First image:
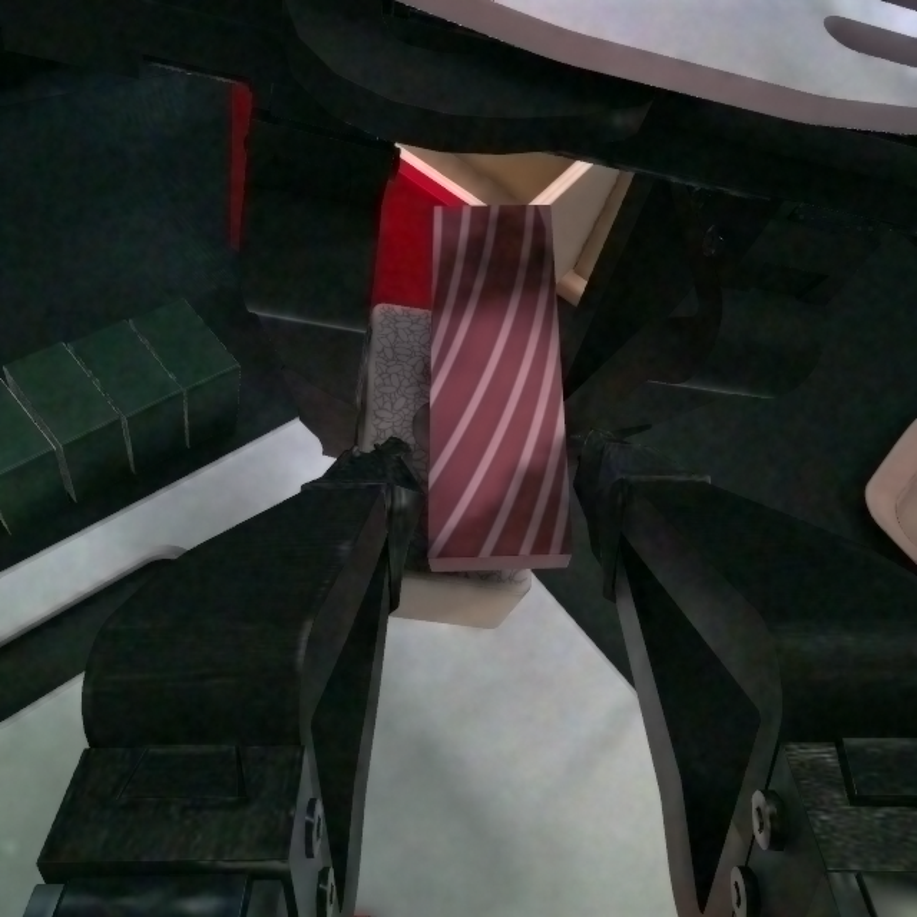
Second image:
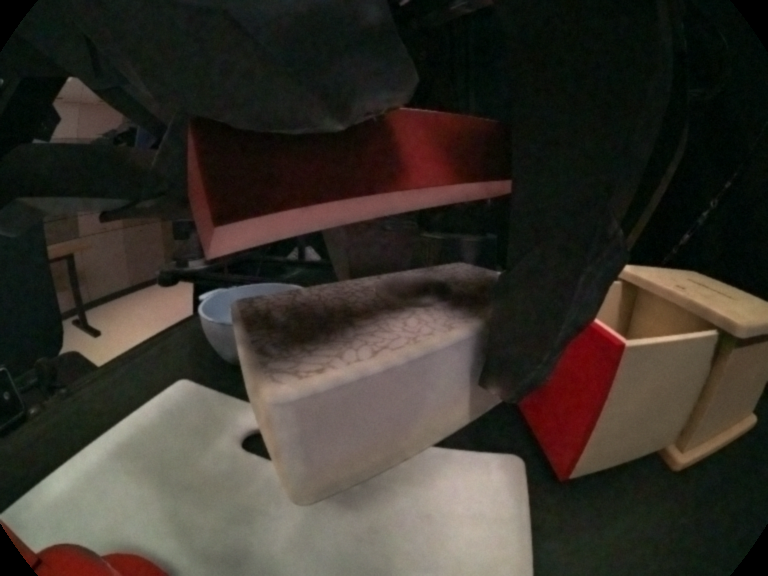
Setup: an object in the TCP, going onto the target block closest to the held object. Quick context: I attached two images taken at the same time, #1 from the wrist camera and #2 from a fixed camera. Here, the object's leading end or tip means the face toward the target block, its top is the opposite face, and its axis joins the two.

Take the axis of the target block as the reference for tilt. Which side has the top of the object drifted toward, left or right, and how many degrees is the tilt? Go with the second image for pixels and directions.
Left, 17°
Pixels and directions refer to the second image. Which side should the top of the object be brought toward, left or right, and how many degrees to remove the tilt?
Right, 17°
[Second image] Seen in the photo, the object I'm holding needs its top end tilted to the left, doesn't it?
No
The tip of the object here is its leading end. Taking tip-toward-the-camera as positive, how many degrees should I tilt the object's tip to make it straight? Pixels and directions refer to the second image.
-6 degrees
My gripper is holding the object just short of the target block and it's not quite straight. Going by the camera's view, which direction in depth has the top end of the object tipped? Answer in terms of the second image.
Away from the camera
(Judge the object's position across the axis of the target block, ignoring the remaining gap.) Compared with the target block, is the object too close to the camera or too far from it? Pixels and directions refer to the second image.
Too close
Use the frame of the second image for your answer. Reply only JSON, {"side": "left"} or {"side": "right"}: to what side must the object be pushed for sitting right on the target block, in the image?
{"side": "left"}
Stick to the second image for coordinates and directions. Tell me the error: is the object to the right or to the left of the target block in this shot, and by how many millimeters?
To the right, 2.8 millimeters
